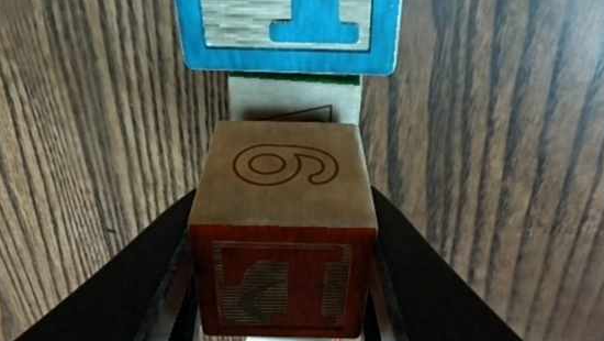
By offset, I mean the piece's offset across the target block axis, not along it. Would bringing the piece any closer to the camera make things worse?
No

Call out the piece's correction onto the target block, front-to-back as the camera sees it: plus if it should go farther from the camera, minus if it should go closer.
-5.4 mm

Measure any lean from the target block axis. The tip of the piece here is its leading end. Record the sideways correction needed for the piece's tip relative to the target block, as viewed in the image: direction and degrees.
Right, 7°
